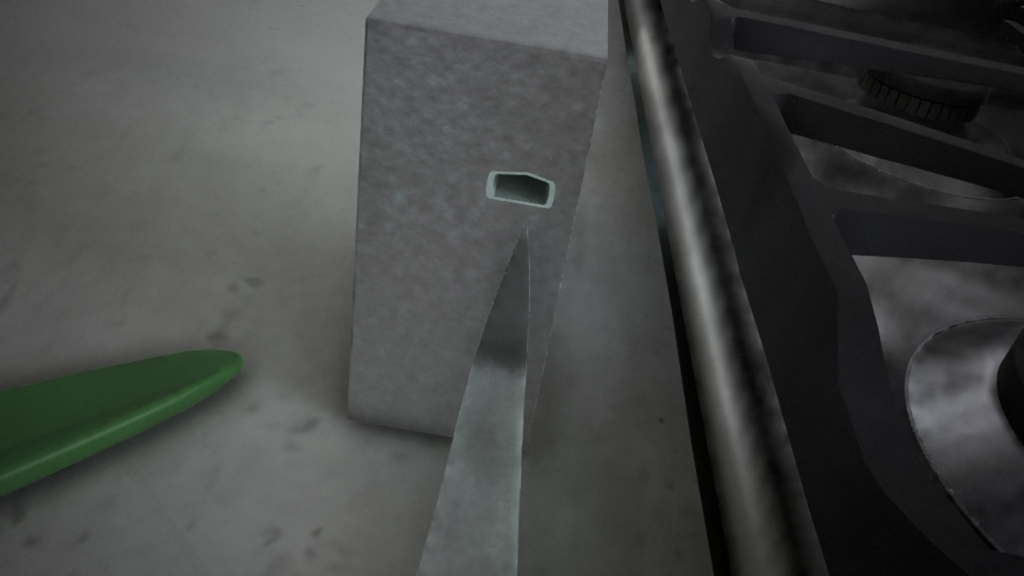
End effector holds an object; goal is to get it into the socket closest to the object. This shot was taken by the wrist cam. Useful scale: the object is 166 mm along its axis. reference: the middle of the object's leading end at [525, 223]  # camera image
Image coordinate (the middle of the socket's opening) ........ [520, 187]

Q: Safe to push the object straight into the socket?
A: No. Shift the object 1.6 mm left and 6.0 mm away from the camera. Then slide it straight in.
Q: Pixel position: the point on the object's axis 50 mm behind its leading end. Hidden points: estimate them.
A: [479, 518]
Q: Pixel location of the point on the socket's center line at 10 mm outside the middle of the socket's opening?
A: [515, 218]
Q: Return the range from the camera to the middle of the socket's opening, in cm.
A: 13.8 cm
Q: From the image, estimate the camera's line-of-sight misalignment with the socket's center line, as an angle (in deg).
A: 27°
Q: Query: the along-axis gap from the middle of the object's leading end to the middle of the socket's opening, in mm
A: 21.5 mm
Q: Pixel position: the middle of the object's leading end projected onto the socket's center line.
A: [507, 258]
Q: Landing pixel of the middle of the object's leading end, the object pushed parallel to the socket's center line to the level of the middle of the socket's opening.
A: [536, 155]
